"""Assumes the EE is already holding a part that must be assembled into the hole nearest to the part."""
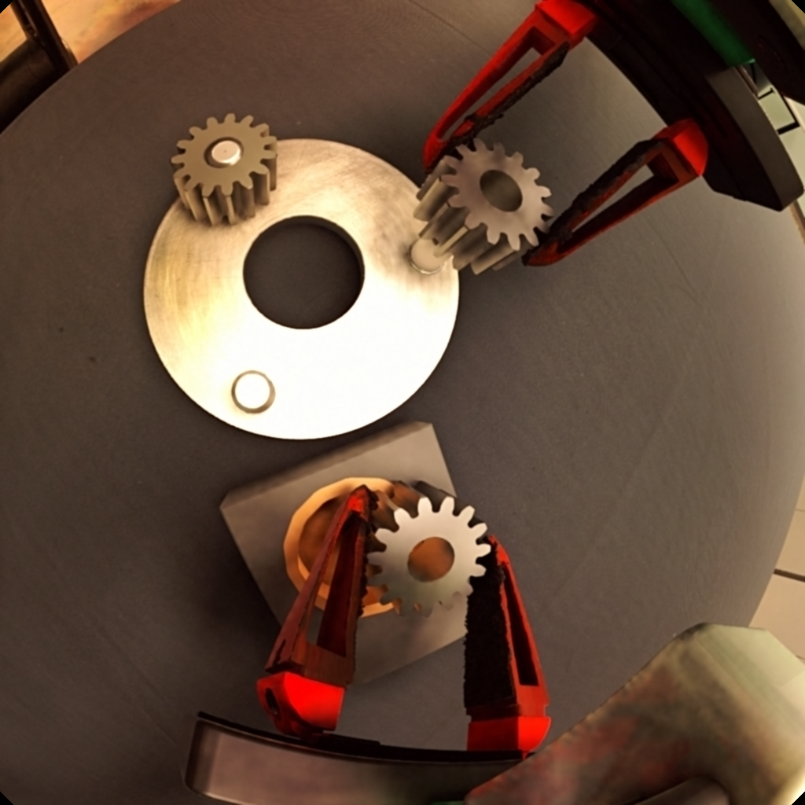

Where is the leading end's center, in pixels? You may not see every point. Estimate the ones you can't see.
(406, 535)

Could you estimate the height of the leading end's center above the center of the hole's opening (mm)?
2.4

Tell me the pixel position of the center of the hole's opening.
(361, 551)

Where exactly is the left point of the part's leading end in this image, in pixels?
(349, 540)

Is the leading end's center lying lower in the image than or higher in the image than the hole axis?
Higher

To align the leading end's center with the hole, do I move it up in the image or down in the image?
Down

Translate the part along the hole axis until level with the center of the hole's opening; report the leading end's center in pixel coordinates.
(404, 533)

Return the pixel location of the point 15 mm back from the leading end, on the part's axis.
(420, 549)

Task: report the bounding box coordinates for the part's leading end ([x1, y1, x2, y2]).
[349, 480, 458, 585]

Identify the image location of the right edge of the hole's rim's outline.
(422, 545)

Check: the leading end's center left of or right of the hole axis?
Right

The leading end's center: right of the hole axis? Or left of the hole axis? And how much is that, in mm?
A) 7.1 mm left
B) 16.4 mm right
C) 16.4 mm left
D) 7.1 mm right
B

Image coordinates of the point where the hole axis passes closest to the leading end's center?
(362, 554)

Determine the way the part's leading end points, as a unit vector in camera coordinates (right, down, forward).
[-0.30, 0.00, 0.95]

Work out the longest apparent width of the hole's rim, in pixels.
126

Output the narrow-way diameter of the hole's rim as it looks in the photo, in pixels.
114
